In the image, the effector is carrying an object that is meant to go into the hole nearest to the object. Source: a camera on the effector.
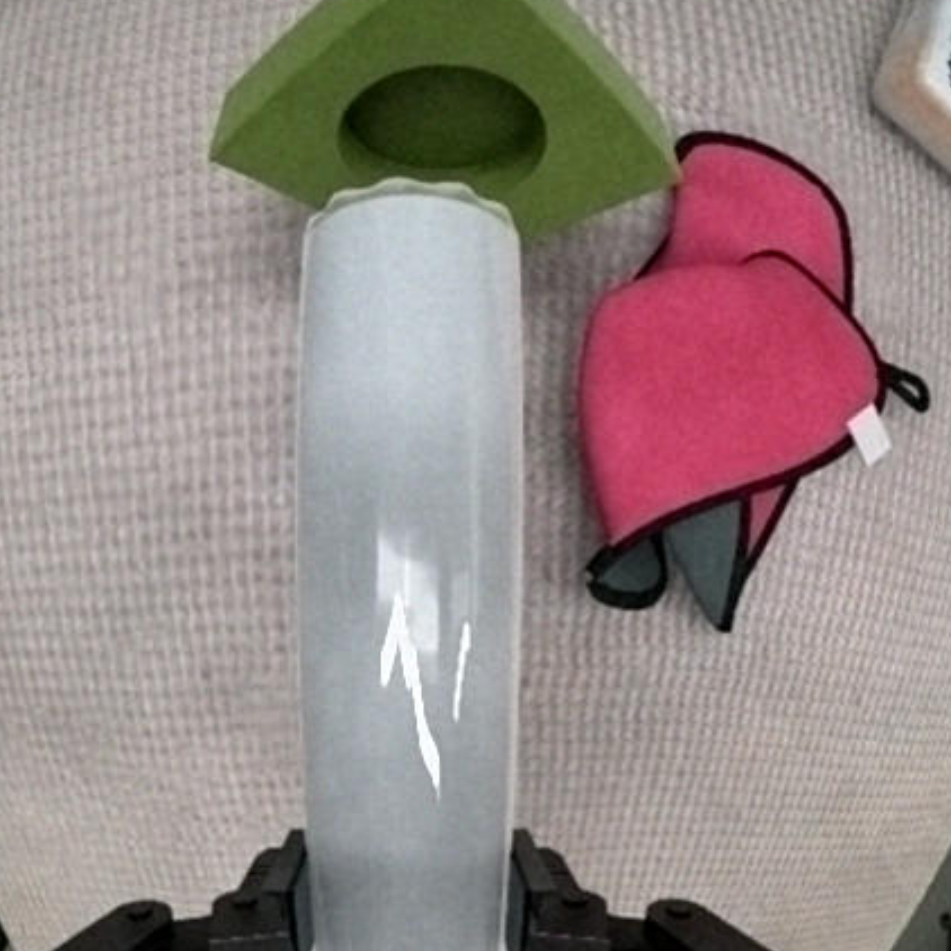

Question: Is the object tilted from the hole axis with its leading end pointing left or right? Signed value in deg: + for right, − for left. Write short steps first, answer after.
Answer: Leading end at (411, 230)
50 mm back along its center line: (409, 440)
If it were straight, that would be at (412, 421)
The difference has a component of 4.5 px left
At about 5.17 px/mm, that's 4.5 / 5.17 = 0.9 mm
Its tail end leans asin(0.9 / 50) = 1° that way, so its leading end points right
=> 1

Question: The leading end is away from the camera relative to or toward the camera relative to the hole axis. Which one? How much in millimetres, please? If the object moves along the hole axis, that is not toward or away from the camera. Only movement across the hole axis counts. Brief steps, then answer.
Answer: Leading end at (411, 230), hole at (442, 141)
Gap along the axis ≈ 37.1 mm
Pushed straight in, it lands at (411, 133)
Its miss has a component of 8.6 px toward the camera
Scale that way ≈ 2.8 px/mm
Offset = 8.6 / 2.8 = 3.1 mm
=> Toward, 3.1 mm

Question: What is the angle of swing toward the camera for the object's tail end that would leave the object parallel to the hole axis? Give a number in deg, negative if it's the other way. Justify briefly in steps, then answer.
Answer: If it were straight, the object would be seen about 46° from end-on
It's seen about 60° from end-on
Its tail end leans 60 - 46 = 14° away from the camera, so its leading end points toward the camera
=> 14
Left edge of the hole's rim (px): (337, 146)
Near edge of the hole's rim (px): (442, 64)
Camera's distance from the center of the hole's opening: 18.4 cm
